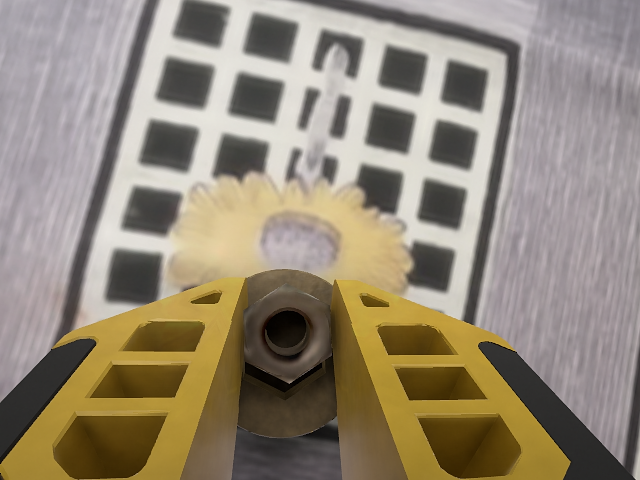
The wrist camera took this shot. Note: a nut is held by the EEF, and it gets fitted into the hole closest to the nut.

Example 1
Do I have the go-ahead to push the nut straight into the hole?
Not yet. Move the nut 0.6 mm to the left and 5.8 mm toward the bottom of the picture. Then guide it straight in.
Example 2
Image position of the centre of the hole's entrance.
[283, 352]
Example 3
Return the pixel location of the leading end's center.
[286, 327]
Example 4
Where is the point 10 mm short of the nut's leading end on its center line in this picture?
[287, 332]
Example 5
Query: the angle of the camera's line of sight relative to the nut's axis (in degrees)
5
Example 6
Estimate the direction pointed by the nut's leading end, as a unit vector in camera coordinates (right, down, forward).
[-0.10, 0.10, 0.99]
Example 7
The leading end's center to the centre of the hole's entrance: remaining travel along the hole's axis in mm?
Can't tell exactly when looking along the axis: roughly 0 to 6 mm. A look from the side would help.
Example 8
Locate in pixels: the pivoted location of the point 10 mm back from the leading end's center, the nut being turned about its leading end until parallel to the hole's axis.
[287, 332]
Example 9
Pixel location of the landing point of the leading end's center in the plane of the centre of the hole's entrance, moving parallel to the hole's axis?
[286, 327]
